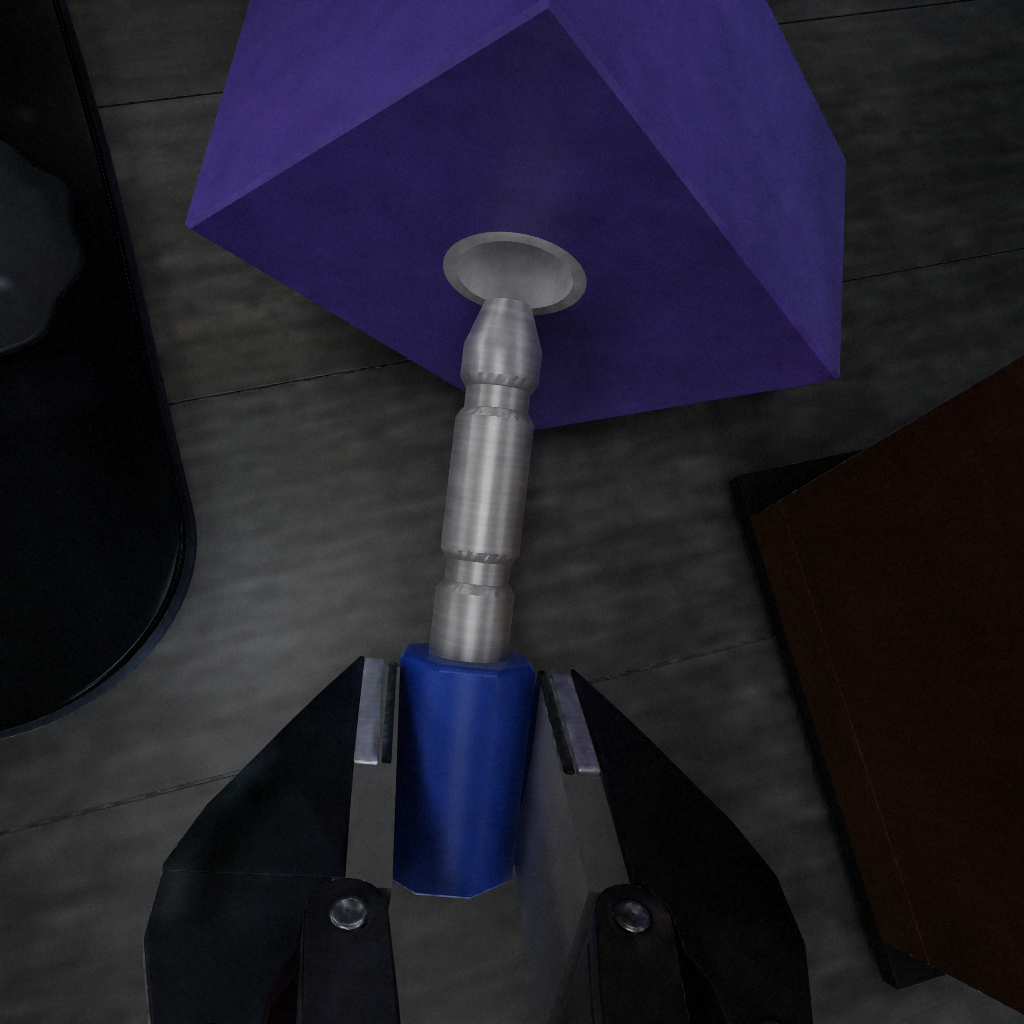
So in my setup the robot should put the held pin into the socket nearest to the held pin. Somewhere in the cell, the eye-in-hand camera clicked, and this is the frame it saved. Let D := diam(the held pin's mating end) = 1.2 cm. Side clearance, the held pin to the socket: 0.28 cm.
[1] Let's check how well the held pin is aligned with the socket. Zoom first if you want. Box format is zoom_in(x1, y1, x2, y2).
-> zoom_in(280, 120, 760, 600)
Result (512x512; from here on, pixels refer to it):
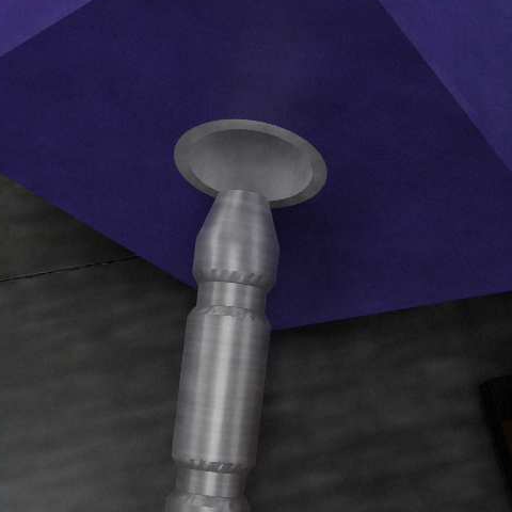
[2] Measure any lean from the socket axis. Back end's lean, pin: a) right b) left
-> a
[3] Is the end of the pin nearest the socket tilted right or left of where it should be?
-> left
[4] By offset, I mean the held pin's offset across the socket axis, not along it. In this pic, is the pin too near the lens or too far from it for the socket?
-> Too far
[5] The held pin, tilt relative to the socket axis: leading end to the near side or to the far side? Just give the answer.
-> Near side
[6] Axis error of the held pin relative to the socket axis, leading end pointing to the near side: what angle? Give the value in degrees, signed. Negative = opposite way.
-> +14
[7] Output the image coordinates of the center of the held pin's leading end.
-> (243, 195)
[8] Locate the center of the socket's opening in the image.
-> (250, 167)
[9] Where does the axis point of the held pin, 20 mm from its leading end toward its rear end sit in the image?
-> (227, 334)
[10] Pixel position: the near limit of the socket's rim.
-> (256, 130)
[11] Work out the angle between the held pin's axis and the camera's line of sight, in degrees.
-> 74
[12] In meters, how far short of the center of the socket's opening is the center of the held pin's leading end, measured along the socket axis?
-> 0.003 m
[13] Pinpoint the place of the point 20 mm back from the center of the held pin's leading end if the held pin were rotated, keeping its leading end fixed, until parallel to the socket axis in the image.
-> (223, 325)
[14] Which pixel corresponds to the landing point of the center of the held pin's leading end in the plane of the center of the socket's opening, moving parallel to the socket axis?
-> (246, 174)
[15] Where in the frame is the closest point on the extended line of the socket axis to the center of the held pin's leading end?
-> (246, 189)
